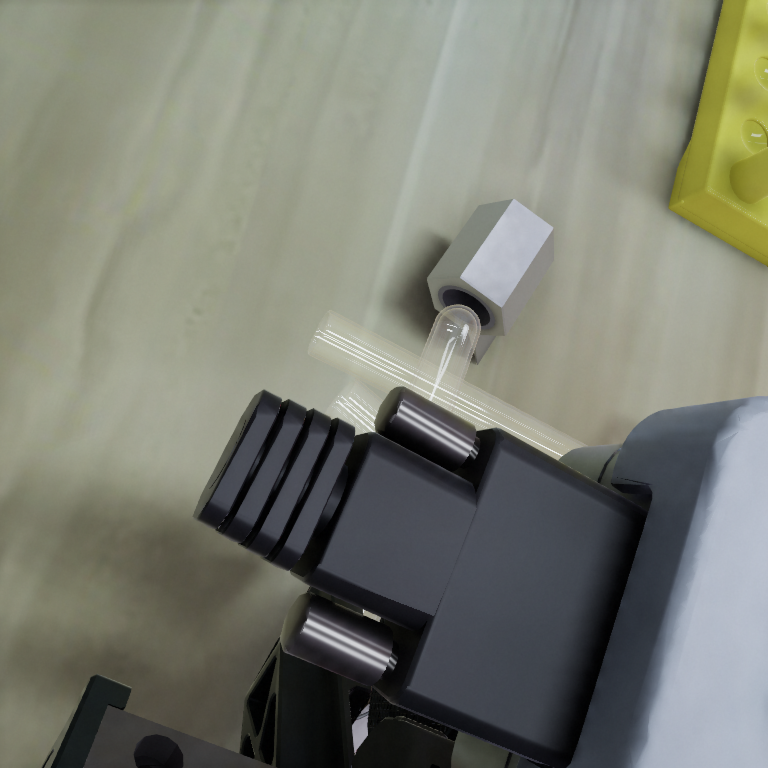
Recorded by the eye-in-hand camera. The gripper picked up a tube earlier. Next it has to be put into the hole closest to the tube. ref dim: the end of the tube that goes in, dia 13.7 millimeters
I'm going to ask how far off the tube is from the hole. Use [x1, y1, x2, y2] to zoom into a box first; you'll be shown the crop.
[360, 260, 510, 410]
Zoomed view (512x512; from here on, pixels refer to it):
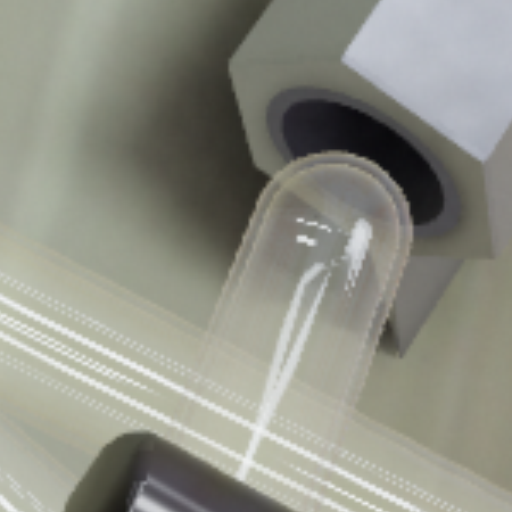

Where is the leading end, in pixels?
(355, 167)

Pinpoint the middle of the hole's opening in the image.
(361, 163)

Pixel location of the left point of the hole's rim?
(284, 112)

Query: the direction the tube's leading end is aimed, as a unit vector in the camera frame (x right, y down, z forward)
[0.35, -0.86, 0.38]

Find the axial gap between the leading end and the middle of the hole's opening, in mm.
1.1 mm

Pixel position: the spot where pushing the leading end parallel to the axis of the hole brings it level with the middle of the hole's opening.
(362, 157)

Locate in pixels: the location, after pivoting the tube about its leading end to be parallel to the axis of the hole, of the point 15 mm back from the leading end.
(266, 299)

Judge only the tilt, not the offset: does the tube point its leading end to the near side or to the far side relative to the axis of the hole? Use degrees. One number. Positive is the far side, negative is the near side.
+4

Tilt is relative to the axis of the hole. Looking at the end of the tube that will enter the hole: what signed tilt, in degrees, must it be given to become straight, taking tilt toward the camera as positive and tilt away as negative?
4°

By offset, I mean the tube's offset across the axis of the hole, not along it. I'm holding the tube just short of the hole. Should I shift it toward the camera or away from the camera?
I should shift it away from the camera.

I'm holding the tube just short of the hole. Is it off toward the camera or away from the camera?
It's off toward the camera.

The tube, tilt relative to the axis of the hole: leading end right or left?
left

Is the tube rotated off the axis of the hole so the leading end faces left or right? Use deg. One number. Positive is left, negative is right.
+12
